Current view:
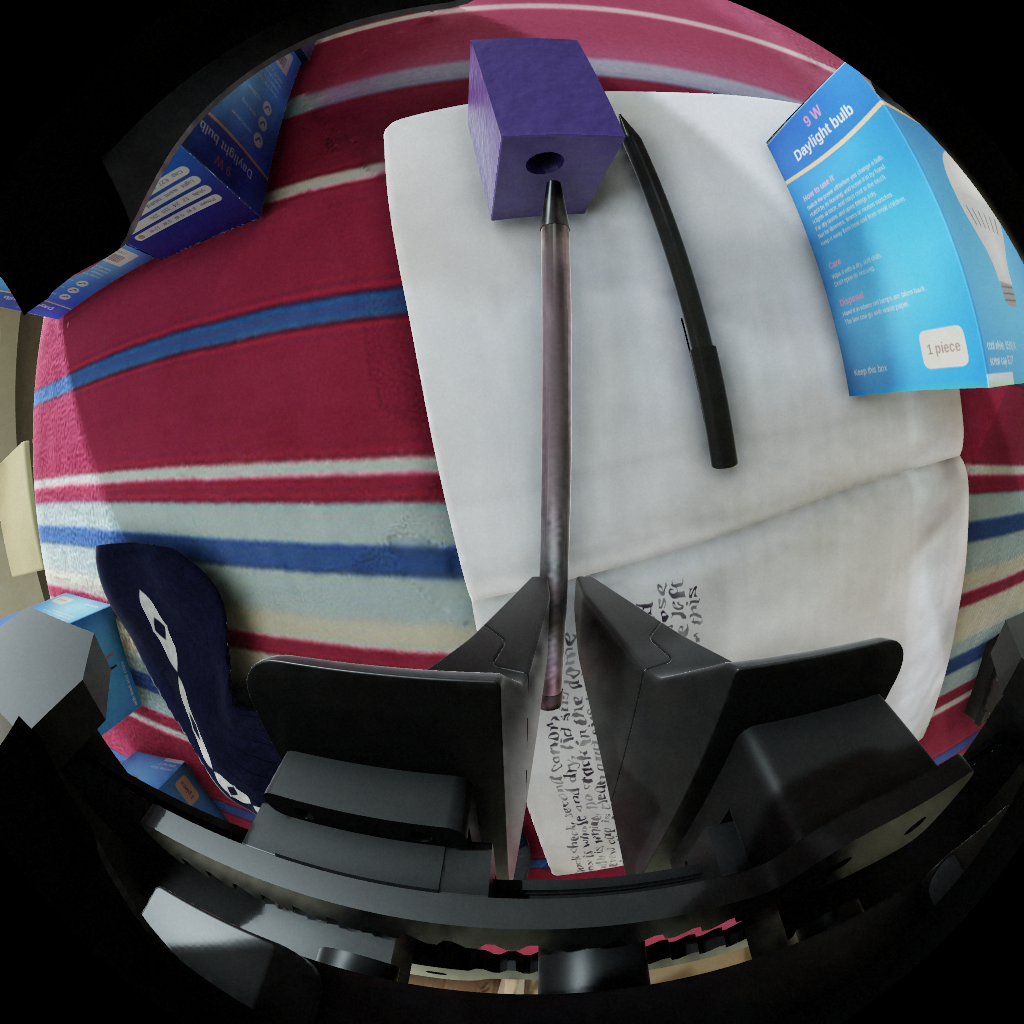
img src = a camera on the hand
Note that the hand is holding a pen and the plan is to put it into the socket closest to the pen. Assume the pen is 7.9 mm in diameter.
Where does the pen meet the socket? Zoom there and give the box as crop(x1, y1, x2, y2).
crop(480, 130, 630, 280)
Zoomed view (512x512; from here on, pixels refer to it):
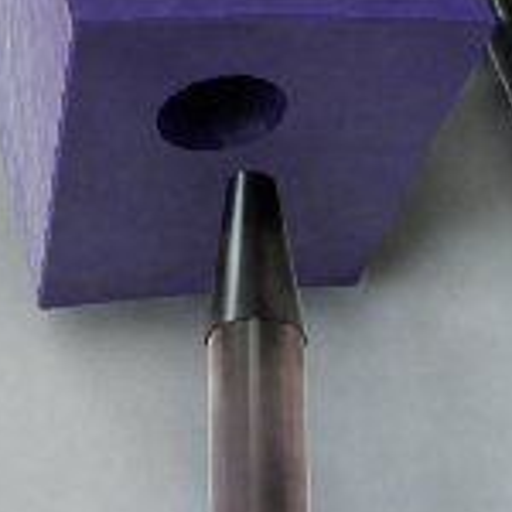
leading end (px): [250, 175]
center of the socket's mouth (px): [221, 114]
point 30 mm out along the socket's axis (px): [312, 420]
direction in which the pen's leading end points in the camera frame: [0.01, -0.99, -0.16]
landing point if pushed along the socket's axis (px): [242, 148]
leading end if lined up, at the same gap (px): [230, 141]
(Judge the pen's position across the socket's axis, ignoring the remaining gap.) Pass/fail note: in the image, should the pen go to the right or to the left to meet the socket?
To the left
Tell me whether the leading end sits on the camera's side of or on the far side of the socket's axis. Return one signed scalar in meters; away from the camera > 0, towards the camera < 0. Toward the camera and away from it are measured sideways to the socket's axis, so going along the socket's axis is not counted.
+0.0057
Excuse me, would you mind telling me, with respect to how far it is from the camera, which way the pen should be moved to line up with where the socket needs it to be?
Nearer the camera
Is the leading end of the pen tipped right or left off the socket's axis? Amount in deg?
right, 11 degrees
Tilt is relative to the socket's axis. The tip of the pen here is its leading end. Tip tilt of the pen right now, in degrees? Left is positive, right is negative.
-11°
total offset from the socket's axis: 0.0057 m
